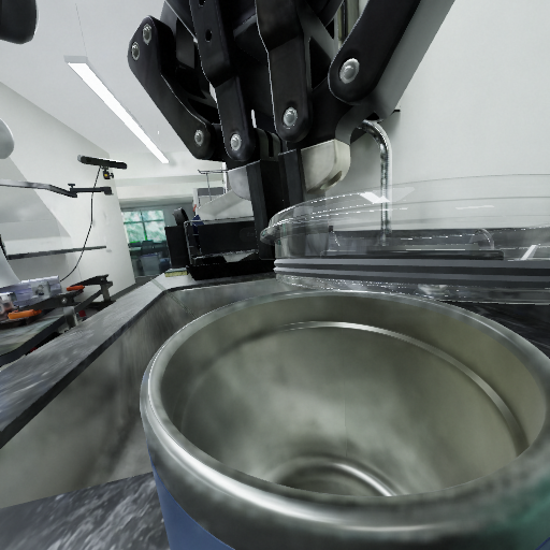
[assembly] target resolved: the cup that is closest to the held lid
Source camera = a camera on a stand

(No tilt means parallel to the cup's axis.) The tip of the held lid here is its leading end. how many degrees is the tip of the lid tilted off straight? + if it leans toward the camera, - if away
+10°

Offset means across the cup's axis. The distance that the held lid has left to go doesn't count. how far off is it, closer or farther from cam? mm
farther, 22 mm

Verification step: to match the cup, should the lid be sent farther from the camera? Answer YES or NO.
NO

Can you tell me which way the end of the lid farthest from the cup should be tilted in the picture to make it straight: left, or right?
Left

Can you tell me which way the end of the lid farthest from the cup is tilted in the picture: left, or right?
Right

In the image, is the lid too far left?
No

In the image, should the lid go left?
Yes

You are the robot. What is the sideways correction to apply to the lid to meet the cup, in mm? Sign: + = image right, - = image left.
-22 mm
